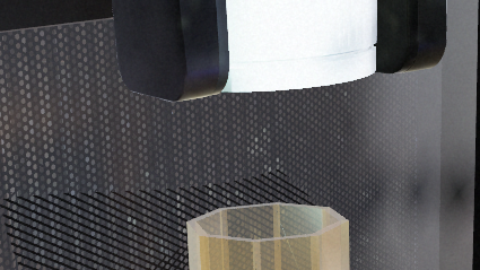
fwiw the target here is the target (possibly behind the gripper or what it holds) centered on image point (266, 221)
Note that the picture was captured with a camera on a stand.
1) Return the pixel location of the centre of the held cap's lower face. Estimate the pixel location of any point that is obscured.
(271, 76)

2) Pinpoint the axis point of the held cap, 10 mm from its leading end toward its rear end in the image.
(268, 6)

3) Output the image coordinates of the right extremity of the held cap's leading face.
(376, 70)

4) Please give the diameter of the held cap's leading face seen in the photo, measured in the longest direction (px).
207 px

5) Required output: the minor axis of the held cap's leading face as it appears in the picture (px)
29 px

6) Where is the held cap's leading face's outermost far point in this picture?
(270, 62)

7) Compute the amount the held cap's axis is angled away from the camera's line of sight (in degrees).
82°

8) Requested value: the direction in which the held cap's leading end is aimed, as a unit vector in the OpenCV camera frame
[0.07, 0.94, 0.33]

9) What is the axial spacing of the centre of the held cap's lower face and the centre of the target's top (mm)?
22.6 mm

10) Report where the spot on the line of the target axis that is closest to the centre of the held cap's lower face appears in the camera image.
(261, 74)

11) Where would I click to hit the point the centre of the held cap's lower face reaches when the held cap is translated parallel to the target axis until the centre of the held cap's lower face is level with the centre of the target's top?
(276, 225)

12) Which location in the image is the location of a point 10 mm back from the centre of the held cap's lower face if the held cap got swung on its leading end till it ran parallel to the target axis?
(268, 6)

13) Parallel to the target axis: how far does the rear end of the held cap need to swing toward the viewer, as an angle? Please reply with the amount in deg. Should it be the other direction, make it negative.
-1

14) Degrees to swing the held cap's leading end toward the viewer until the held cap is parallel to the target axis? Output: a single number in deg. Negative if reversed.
1

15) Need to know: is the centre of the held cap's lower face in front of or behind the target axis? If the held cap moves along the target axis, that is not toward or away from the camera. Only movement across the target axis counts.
In front

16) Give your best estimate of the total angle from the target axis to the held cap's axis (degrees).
1°
